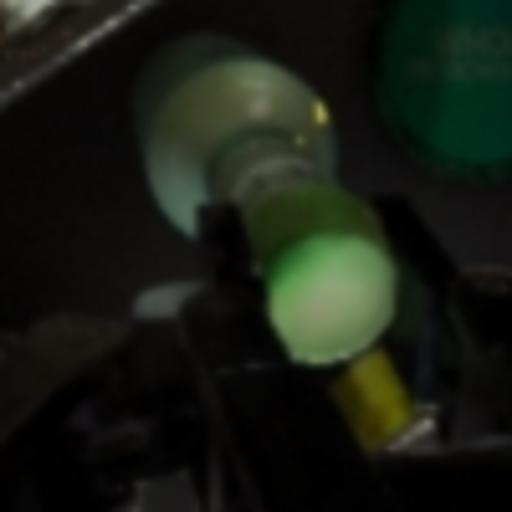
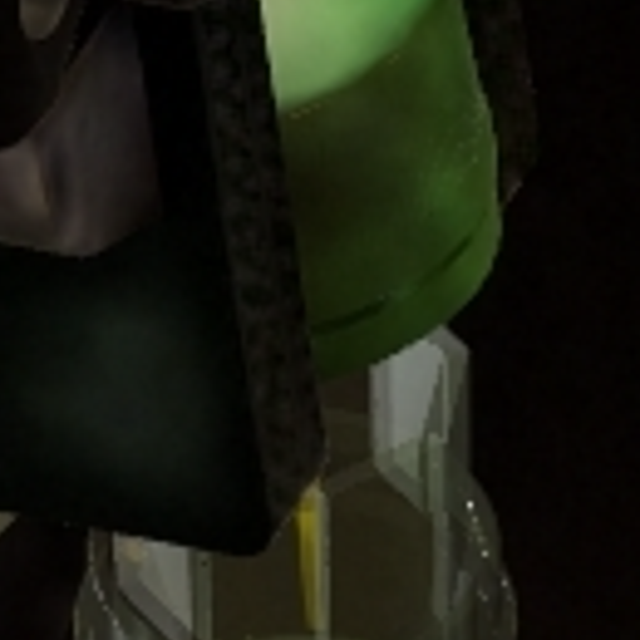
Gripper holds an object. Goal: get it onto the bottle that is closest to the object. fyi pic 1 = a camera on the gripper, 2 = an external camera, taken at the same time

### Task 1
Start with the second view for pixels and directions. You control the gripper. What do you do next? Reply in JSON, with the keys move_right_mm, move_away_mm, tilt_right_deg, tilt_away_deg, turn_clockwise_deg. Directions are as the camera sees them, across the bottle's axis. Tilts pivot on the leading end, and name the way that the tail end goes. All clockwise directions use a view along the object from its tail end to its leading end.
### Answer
{"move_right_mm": 0.2, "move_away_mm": -0.5, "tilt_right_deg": 9, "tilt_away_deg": -5, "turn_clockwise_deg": 0}
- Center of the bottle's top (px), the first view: (297, 232)
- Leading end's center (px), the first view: (305, 248)
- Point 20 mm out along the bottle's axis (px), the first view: (321, 266)
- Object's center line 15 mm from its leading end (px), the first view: (323, 291)
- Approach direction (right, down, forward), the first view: [-0.04, -0.26, 0.96]
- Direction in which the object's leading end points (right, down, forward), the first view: [-0.04, -0.43, 0.90]
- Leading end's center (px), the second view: (281, 258)
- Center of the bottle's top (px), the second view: (288, 377)
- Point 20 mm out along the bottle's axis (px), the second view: (281, 103)
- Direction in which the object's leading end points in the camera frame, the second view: [0.19, 0.78, 0.60]
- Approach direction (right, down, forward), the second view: [0.04, 0.74, 0.67]
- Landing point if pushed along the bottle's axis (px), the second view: (284, 372)
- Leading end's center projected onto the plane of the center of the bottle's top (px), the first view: (295, 234)
